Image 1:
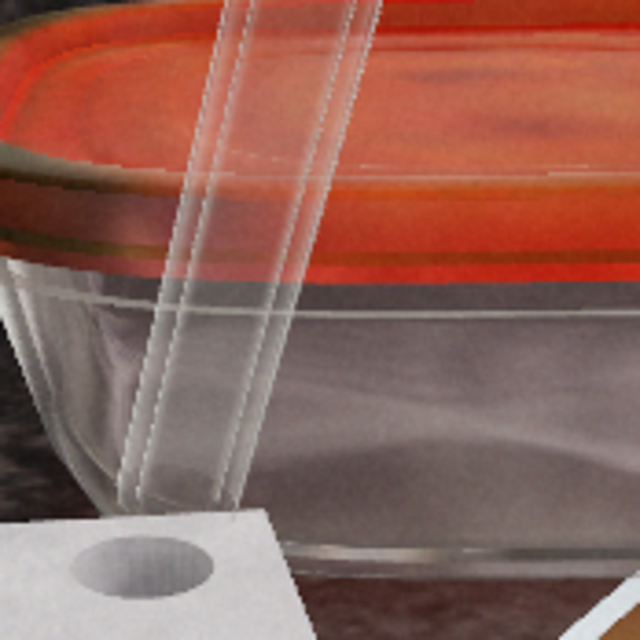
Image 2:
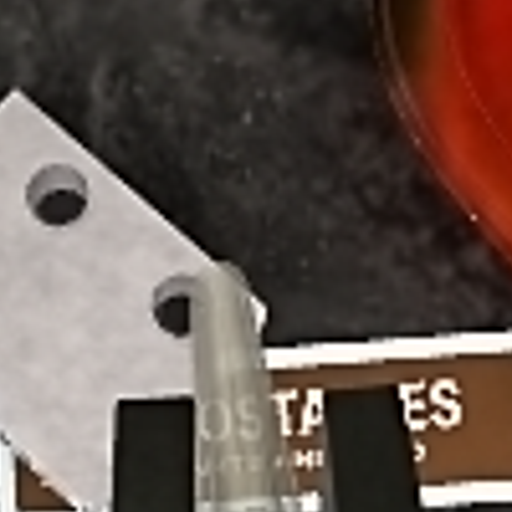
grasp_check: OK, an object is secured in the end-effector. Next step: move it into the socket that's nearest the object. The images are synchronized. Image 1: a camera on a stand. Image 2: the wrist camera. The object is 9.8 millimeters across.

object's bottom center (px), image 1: (176, 500)
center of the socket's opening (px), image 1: (142, 566)
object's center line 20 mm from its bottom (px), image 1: (231, 282)
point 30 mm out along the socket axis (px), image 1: (135, 180)
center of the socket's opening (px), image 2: (182, 305)
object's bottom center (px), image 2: (219, 290)
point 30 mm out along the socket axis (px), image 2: (184, 272)
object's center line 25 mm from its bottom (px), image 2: (221, 306)
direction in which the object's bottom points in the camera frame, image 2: [0.08, -0.20, 0.98]
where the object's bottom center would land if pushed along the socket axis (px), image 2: (219, 293)
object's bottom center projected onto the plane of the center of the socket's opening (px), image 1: (176, 532)
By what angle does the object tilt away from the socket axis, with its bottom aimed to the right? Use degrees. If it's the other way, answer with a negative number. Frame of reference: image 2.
0.7
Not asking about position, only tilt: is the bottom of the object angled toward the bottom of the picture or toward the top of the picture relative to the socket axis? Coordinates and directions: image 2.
up
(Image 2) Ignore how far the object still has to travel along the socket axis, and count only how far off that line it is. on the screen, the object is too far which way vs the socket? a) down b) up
b
